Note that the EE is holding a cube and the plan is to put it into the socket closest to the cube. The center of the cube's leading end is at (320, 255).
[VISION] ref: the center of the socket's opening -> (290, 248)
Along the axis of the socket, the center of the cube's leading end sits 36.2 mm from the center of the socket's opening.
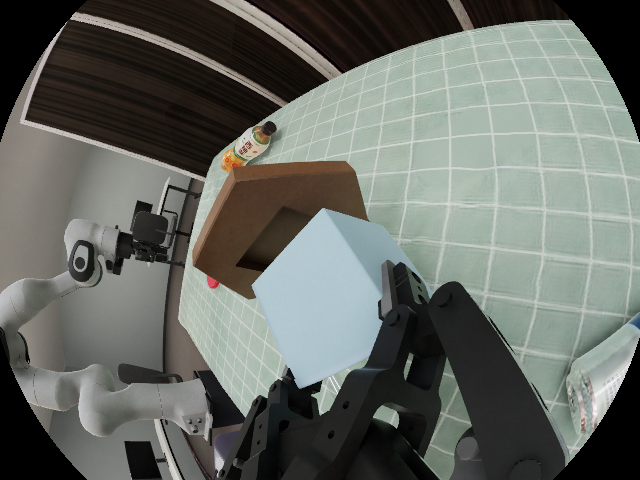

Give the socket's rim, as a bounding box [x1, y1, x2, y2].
[233, 203, 346, 278]

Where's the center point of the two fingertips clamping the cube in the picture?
(350, 312)

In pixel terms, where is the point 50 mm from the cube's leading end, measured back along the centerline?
(360, 323)

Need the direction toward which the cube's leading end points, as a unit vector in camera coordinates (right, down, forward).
[-0.45, -0.75, 0.48]

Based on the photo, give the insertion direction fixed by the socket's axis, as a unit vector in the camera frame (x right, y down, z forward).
[-0.37, -0.71, 0.60]

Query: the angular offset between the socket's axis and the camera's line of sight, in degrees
52°

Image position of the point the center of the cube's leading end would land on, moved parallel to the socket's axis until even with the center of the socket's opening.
(302, 219)

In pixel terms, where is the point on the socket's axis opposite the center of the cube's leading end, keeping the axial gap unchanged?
(305, 284)

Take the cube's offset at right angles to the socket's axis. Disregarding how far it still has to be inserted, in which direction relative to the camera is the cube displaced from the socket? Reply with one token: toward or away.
toward

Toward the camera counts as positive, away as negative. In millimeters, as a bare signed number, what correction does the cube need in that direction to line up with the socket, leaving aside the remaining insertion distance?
-27.1

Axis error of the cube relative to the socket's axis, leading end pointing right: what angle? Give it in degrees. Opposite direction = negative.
-4

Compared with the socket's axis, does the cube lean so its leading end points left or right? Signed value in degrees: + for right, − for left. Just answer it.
-4

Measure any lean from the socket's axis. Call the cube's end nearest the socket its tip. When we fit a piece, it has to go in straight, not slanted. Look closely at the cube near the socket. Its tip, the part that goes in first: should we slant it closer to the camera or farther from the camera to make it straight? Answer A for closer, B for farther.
B

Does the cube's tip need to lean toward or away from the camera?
It needs to lean away from the camera.

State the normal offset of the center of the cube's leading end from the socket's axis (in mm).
32.3 mm
